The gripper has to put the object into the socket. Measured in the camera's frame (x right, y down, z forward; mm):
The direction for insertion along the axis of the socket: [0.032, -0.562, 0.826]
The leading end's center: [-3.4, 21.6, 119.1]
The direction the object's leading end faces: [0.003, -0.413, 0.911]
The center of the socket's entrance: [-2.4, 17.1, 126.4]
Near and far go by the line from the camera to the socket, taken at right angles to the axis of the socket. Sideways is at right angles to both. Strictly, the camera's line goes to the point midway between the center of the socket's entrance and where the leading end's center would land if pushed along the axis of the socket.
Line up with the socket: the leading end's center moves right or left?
right

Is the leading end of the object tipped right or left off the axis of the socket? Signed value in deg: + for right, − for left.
-1.0

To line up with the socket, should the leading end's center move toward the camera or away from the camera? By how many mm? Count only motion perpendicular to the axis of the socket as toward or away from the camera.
0 mm

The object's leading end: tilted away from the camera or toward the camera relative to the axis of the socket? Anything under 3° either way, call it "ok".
away
